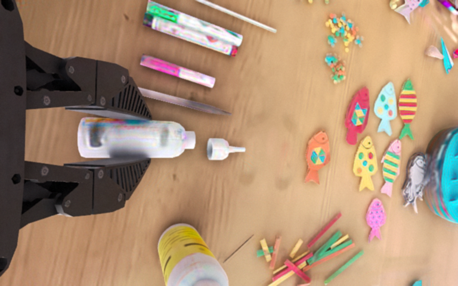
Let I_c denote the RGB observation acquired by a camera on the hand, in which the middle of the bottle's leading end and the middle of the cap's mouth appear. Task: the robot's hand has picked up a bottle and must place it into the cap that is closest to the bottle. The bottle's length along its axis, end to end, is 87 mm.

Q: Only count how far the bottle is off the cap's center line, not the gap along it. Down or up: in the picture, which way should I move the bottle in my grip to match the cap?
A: down
